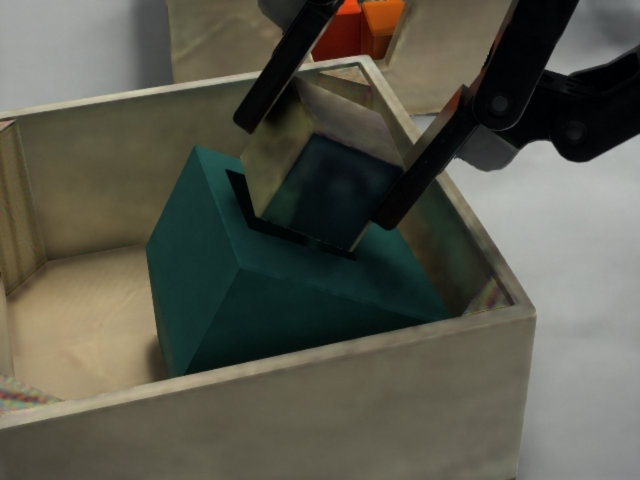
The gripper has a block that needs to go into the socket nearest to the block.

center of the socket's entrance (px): [289, 214]
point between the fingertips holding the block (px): [314, 168]
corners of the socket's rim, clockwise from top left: [224, 168], [325, 201], [357, 262], [249, 228]
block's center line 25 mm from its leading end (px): [342, 128]
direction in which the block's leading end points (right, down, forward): [-0.50, 0.76, 0.42]
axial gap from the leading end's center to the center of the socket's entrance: 4.2 mm
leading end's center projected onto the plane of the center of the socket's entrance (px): [287, 217]
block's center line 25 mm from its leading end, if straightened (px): [337, 123]

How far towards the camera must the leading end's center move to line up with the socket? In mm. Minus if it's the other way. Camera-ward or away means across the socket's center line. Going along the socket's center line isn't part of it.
-3.1

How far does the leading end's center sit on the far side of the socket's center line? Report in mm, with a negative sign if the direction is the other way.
-3.1

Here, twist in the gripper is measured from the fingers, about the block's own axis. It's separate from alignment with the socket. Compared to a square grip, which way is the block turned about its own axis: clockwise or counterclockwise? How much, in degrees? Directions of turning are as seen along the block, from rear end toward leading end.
counterclockwise, 25°

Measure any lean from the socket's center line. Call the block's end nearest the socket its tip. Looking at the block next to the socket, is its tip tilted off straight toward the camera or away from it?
Its tip is tilted off away from the camera.

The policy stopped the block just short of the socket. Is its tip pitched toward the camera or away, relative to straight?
Its tip is pitched away from the camera.

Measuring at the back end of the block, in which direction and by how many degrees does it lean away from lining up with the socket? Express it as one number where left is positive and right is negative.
-4°

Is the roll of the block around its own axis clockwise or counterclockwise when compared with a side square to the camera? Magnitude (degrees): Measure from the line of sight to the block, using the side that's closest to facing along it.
counterclockwise, 26°
